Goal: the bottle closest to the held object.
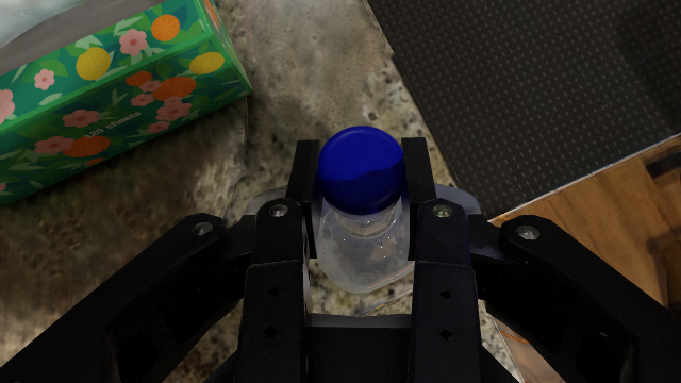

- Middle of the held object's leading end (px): [362, 180]
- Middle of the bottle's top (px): [363, 199]
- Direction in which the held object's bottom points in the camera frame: [0.06, 0.18, 0.98]
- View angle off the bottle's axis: 9.3 degrees
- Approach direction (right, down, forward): [0.09, 0.18, 0.98]
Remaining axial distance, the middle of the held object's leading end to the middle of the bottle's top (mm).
Can't tell exactly from nearly end-on: about 0 to 17 mm. A look from the side would settle it.
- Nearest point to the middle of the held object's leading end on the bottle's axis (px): [363, 196]
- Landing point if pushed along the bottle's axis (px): [362, 184]
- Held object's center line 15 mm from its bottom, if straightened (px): [360, 171]
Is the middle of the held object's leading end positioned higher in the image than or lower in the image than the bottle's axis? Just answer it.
Higher
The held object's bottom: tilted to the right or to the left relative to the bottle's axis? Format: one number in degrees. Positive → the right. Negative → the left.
-1.4
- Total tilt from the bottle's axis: 1.4 degrees
